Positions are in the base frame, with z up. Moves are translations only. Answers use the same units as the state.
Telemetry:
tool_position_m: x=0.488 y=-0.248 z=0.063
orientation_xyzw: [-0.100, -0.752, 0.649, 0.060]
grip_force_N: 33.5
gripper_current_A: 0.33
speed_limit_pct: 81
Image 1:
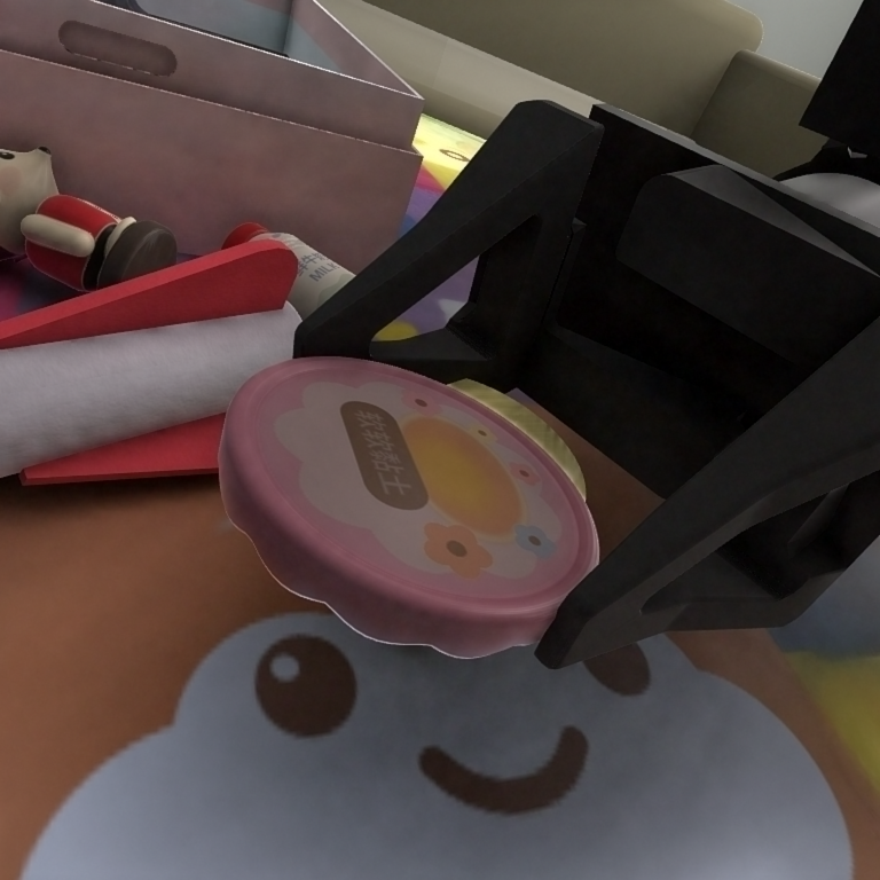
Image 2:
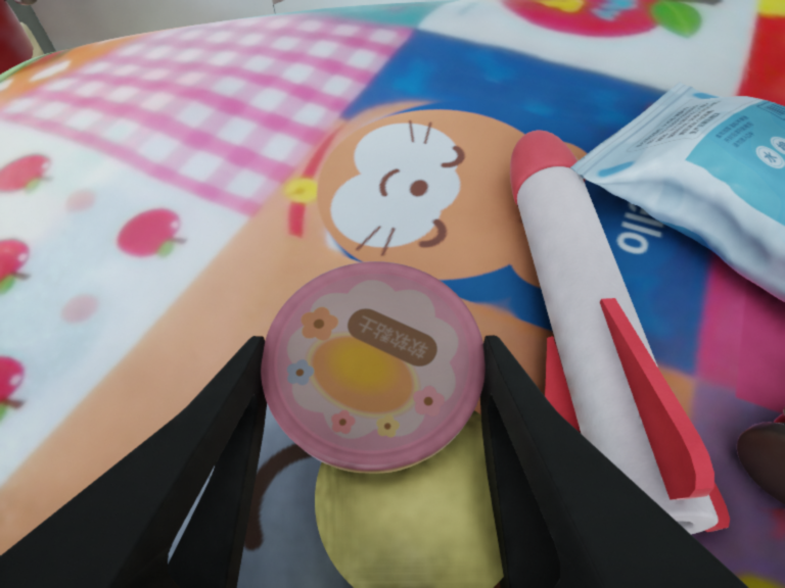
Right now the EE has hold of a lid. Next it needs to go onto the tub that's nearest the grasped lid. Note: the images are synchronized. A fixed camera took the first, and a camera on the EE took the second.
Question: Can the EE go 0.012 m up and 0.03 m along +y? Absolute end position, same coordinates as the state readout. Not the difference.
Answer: x=0.488 y=-0.218 z=0.075
